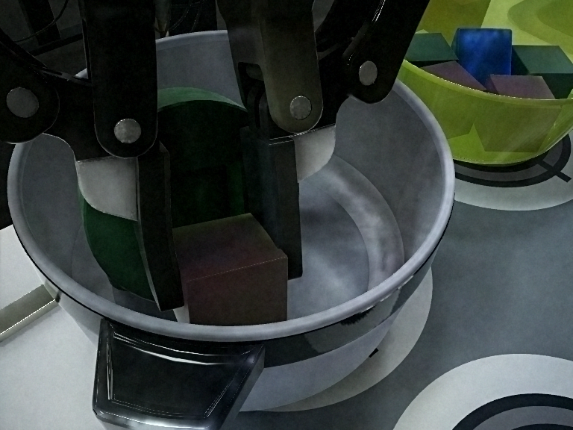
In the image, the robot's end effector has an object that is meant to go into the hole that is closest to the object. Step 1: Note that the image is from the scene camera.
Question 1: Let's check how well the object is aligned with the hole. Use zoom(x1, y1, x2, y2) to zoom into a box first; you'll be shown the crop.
zoom(30, 70, 290, 330)
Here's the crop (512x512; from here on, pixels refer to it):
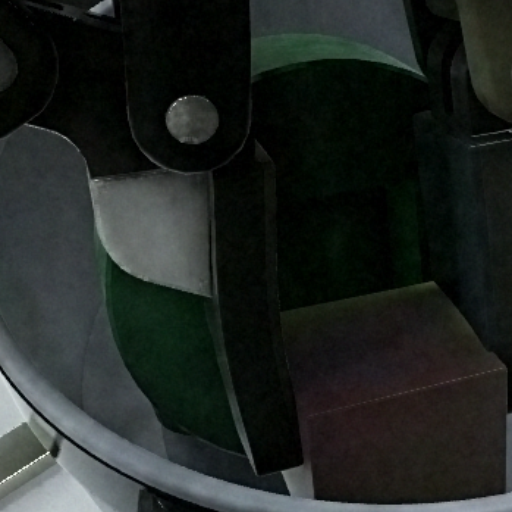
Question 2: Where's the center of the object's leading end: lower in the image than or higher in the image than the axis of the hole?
lower
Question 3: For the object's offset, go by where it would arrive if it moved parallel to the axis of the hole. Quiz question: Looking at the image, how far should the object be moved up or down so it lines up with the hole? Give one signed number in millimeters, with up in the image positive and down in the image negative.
+11.7 mm
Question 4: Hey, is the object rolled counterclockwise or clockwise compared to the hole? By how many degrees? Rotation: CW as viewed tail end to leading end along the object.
1.4° clockwise
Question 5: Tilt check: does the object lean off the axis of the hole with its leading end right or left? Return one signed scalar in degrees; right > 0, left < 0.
0.4
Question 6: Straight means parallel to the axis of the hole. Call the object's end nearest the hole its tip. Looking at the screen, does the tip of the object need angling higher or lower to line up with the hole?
Lower
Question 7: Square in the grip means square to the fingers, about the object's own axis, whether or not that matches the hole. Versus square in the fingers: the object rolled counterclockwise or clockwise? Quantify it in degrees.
1.0° clockwise
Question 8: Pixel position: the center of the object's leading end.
(355, 373)
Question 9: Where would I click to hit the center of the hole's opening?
(338, 277)
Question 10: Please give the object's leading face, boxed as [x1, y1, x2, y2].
[258, 279, 439, 464]
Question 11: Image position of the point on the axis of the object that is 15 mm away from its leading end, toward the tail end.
(389, 430)
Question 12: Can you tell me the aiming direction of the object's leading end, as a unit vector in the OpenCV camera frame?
[-0.42, -0.43, 0.80]
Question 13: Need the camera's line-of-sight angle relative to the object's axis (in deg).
35.8
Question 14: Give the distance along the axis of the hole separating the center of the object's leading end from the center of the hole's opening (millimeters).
8.0
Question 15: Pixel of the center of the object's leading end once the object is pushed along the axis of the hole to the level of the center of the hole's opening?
(340, 349)
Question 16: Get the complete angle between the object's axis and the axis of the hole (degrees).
3.4
